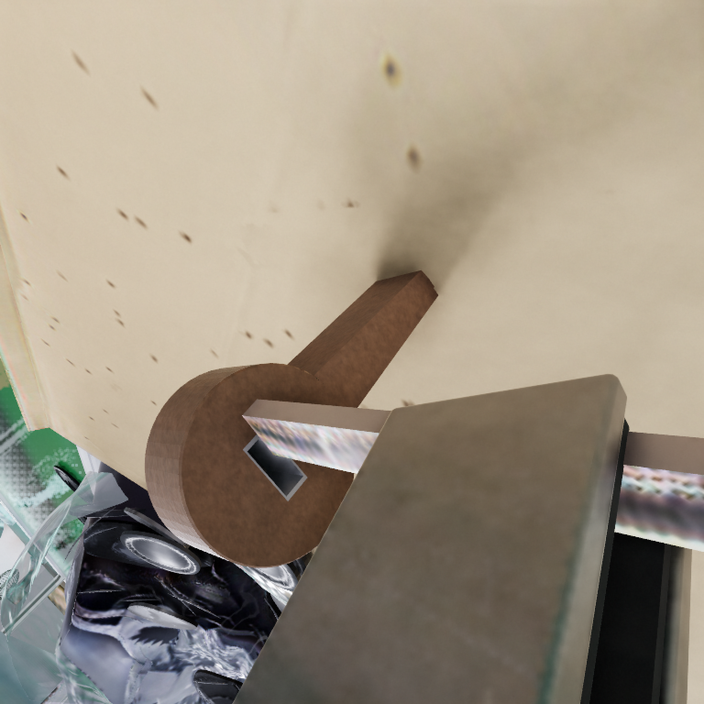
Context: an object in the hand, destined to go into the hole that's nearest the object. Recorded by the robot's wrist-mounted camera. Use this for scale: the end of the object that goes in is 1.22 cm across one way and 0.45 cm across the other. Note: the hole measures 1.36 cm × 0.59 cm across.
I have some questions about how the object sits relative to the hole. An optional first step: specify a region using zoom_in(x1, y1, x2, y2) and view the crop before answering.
zoom_in(150, 300, 420, 570)
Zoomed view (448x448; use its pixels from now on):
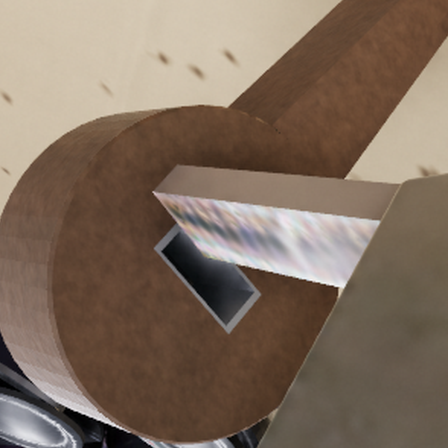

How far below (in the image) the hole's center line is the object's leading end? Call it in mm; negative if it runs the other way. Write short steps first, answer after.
Leading end at (187, 210), hole at (209, 272)
Gap along the axis ≈ 2.5 mm
Pushed straight in, it lands at (177, 210)
Its miss has a component of 58.8 px toward the top of the picture
Scale that way ≈ 8.03 px/mm
Offset = 58.8 / 8.03 = 7.3 mm
Answer: -7.3

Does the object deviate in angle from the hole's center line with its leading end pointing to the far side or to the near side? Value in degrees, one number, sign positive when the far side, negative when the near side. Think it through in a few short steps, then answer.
If it were straight, the object would be seen about 29° from end-on
It's seen about 32° from end-on
Its rear end leans 32 - 29 = 3° to the far side, so its leading end points to the near side
Answer: -3

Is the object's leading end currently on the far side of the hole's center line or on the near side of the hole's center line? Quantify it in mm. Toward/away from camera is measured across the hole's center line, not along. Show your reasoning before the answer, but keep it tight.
Leading end at (187, 210), hole at (209, 272)
Gap along the axis ≈ 2.5 mm
Pushed straight in, it lands at (177, 210)
Its miss has a component of 37.8 px to the near side
Scale that way ≈ 6.96 px/mm
Offset = 37.8 / 6.96 = 5.4 mm
Answer: 5.4 mm to the near side

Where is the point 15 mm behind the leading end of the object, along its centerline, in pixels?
(258, 222)

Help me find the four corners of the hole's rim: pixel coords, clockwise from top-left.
(191, 217), (254, 291), (226, 326), (160, 251)

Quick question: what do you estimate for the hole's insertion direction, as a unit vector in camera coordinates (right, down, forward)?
[-0.60, 0.07, 0.80]

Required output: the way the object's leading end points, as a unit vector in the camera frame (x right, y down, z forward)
[-0.63, 0.00, 0.78]

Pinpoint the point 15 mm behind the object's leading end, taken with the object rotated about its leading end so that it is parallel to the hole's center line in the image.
(254, 213)

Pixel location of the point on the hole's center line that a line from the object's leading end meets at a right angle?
(219, 273)
